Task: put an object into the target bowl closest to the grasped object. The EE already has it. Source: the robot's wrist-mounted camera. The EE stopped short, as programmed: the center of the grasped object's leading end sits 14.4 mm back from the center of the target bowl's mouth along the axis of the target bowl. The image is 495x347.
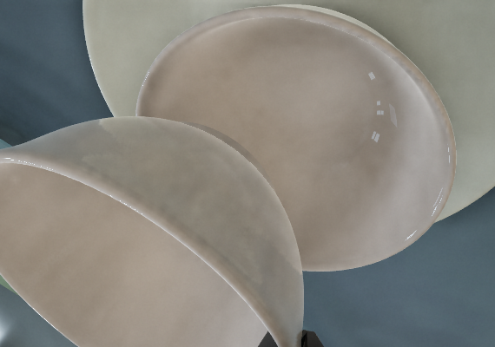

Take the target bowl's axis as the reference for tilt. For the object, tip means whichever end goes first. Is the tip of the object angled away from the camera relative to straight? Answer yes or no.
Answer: no
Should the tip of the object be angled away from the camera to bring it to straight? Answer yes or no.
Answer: yes
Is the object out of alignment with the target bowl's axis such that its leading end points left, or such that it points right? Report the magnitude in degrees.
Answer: 9 degrees right
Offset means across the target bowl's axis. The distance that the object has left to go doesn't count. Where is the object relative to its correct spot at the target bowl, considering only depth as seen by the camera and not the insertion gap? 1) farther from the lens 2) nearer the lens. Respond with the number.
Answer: 1
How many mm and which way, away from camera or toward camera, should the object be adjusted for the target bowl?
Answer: 8.7 mm toward the camera.
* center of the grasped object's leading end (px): [210, 180]
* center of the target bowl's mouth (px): [283, 161]
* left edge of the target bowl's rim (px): [143, 101]
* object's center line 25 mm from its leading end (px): [171, 233]
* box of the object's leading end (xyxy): [147, 121, 278, 233]
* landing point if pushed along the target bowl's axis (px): [222, 155]
